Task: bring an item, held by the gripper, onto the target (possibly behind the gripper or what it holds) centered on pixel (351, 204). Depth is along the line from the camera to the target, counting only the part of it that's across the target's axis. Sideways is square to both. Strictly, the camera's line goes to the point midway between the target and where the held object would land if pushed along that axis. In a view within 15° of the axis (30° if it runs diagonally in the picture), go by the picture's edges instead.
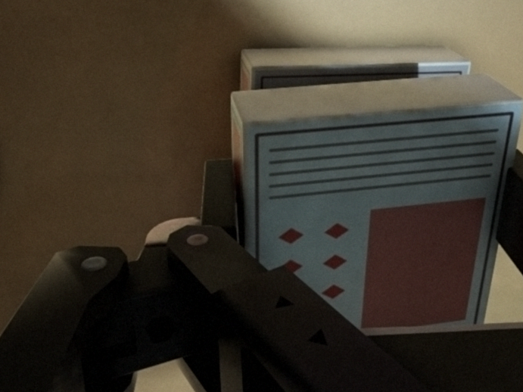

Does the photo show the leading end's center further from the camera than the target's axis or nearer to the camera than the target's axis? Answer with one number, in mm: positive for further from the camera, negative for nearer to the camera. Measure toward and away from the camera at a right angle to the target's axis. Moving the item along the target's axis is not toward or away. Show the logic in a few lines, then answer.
Leading end at (351, 234), target at (351, 204)
Gap along the axis ≈ 20.5 mm
Pushed straight on, it lands at (329, 197)
Its miss has a component of 17.3 px nearer to the camera
Scale that way ≈ 2.74 px/mm
Offset = 17.3 / 2.74 = 6.3 mm
=> -6.3
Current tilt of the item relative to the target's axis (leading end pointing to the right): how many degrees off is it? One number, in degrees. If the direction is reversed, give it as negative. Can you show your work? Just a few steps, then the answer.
Leading end at (351, 234)
10 mm back along its center line: (363, 256)
If it were straight, that would be at (364, 255)
The difference has a component of 0.9 px to the left
At about 3.86 px/mm, that's 0.9 / 3.86 = 0.2 mm
Its tail end leans asin(0.2 / 10) = 1° that way, so its leading end points to the right
=> 1
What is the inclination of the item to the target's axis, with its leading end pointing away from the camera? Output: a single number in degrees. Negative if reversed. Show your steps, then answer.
If it were straight, the item would be seen about 38° from end-on
It's seen about 40° from end-on
Its tail end leans 40 - 38 = 2° further from the camera, so its leading end points nearer to the camera
=> -2
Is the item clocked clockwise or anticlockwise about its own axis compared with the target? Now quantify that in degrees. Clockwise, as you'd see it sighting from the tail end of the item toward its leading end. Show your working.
Across its leading end, its midline runs from (233, 247) to (463, 221)
Matched to the target, that would run from (233, 242) to (462, 226)
So it's rolled about 3° anticlockwise
=> 3° anticlockwise
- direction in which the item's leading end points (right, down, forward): [-0.17, -0.40, 0.90]
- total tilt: 2°
